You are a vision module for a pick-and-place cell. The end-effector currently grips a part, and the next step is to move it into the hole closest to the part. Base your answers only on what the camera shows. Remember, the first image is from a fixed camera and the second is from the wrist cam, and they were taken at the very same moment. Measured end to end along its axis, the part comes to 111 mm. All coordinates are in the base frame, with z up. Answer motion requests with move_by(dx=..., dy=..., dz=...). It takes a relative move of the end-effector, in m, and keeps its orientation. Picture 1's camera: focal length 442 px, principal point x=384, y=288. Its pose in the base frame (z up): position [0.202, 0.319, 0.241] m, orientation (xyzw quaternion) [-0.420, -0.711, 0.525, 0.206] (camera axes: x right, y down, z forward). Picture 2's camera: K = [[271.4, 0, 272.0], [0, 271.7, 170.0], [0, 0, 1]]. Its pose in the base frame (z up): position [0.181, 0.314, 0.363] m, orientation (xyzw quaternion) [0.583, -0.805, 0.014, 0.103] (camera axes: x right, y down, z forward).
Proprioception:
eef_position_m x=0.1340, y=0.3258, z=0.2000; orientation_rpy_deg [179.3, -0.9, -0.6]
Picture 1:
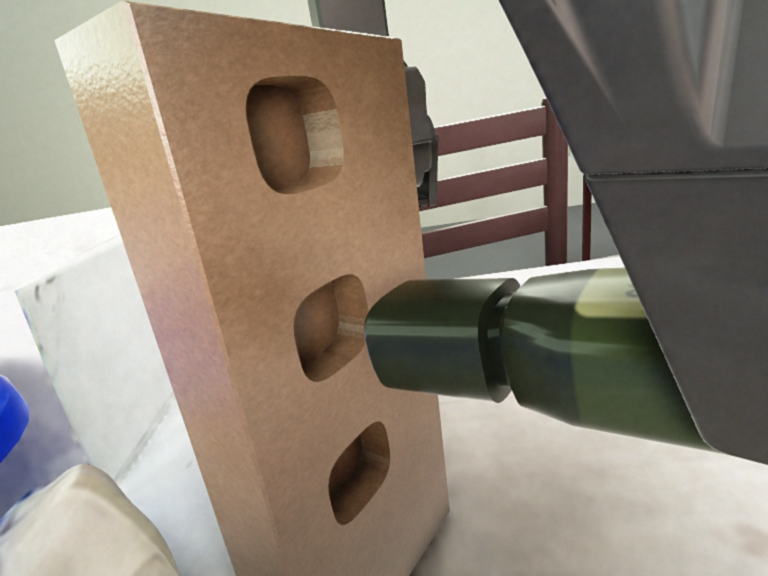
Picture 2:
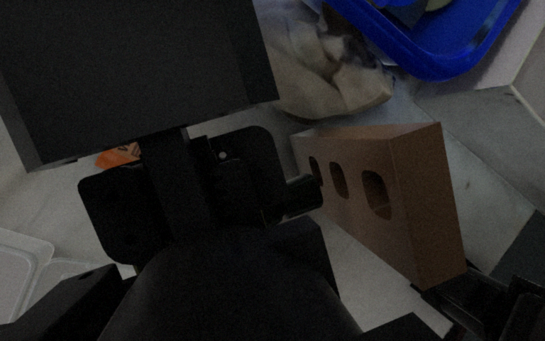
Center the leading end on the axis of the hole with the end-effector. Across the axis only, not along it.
move_by(dx=0.0000, dy=0.0000, dz=-0.0018)
